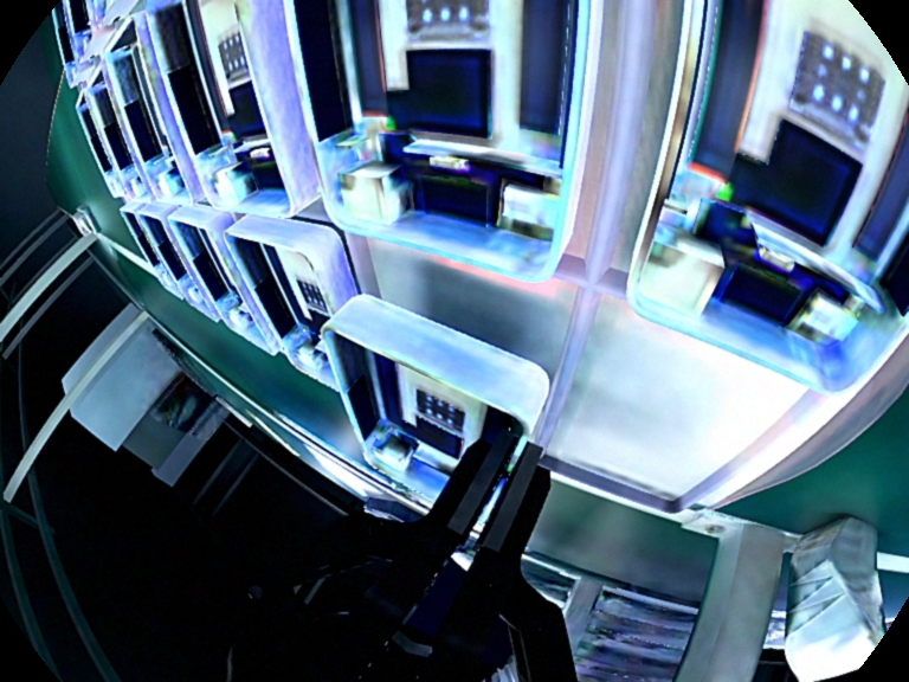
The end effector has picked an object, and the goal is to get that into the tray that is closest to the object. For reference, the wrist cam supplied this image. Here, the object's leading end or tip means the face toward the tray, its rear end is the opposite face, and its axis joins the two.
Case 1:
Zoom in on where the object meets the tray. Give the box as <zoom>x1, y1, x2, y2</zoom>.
<zoom>230, 160, 670, 600</zoom>
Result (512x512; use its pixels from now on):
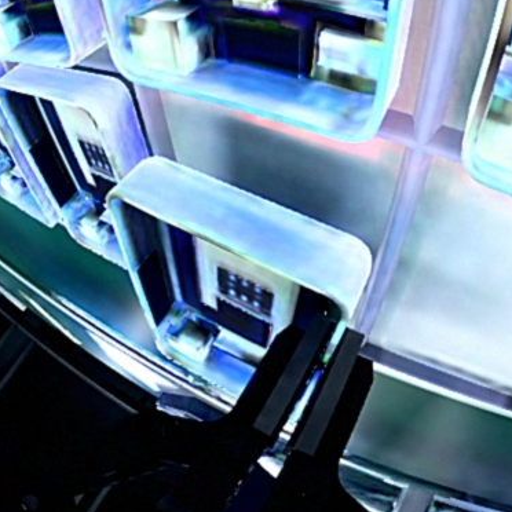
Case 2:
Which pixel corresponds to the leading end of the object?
(247, 298)
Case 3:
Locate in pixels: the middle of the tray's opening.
(265, 243)
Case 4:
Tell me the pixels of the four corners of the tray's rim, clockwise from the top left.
(136, 76), (412, 148), (351, 351), (199, 284)
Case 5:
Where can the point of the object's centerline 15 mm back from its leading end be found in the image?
(225, 332)
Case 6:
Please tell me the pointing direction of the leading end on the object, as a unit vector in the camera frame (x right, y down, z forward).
[0.46, -0.64, 0.61]
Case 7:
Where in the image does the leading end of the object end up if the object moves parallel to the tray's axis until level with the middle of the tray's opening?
(272, 256)
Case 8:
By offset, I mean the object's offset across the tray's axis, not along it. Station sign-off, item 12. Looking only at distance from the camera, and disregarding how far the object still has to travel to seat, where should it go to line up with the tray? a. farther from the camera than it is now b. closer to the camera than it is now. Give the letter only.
b
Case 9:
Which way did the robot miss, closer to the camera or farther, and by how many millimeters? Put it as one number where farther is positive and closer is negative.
+5.5 mm
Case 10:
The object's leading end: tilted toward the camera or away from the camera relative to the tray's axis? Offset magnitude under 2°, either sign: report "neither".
Away
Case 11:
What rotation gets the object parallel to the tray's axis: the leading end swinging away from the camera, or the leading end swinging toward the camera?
Toward
